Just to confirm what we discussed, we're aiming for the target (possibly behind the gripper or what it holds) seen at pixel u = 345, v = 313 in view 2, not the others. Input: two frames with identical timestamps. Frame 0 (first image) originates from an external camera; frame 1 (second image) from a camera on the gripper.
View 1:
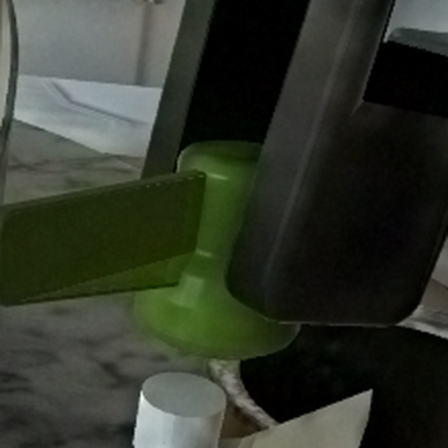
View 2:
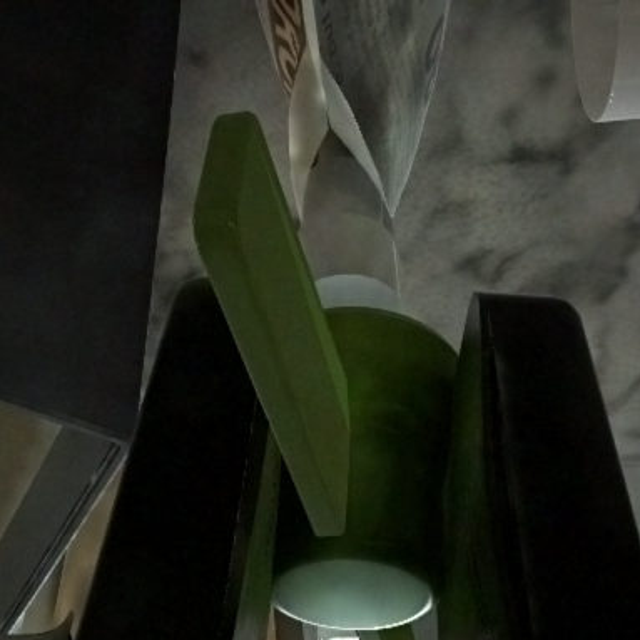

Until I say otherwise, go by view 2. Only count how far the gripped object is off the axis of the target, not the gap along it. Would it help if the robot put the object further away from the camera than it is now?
Yes
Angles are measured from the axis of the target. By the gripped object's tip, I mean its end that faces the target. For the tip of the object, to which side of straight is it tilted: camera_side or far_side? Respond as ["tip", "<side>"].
["tip", "far_side"]
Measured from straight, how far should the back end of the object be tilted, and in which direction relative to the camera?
2°, away from the camera
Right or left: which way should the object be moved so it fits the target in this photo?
left
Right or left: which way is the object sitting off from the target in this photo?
right
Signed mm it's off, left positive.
-1 mm
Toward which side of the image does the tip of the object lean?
Right
